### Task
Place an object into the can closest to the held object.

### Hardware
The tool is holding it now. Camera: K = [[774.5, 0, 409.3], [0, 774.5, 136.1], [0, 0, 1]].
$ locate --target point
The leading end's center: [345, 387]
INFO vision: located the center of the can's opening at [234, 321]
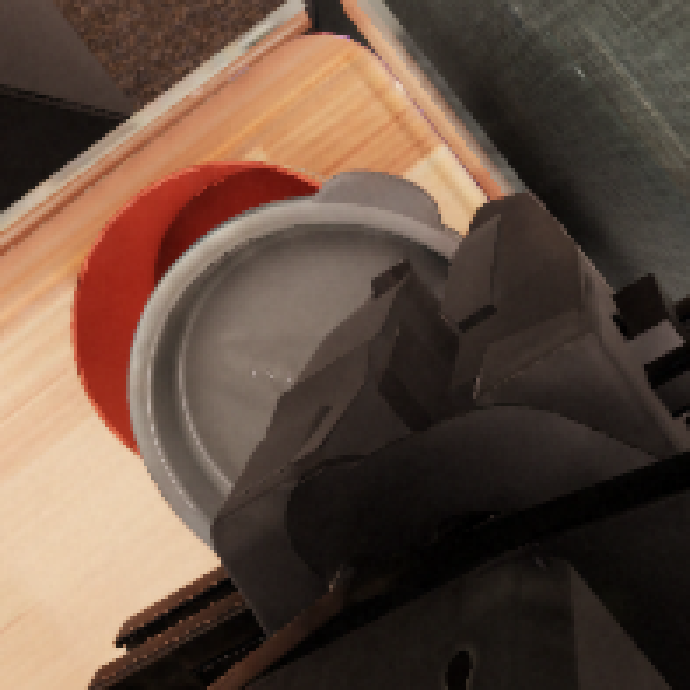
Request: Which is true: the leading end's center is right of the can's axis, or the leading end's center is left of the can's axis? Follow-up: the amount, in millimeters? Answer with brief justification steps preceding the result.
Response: Leading end at [345, 387], can at [234, 321]
Gap along the axis ≈ 29.7 mm
Pushed straight in, it lands at [351, 346]
Its miss has a component of 117.1 px right
Scale that way ≈ 5.1 px/mm
Offset = 117.1 / 5.1 = 23.0 mm
So: right, 23.0 mm
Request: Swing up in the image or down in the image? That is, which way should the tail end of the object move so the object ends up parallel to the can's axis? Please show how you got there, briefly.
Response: Leading end at [345, 387]
10 mm back along its center line: [333, 421]
If it were straight, that would be at [342, 406]
The difference has a component of 15.8 px down in the image
At about 6.93 px/mm, that's 15.8 / 6.93 = 2.3 mm
Its tail end leans asin(2.3 / 10) = 13° that way, so its leading end points up in the image
So: up
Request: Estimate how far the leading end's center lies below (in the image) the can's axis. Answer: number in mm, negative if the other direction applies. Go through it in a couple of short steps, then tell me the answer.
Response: Leading end at [345, 387], can at [234, 321]
Gap along the axis ≈ 29.7 mm
Pushed straight in, it lands at [351, 346]
Its miss has a component of 26.6 px down in the image
Scale that way ≈ 5.13 px/mm
Offset = 26.6 / 5.13 = 5.2 mm
So: 5.2
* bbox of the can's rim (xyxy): [77, 166, 388, 478]
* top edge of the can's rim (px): [236, 164]
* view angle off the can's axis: 14°
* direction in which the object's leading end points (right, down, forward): [0.09, -0.18, 0.98]
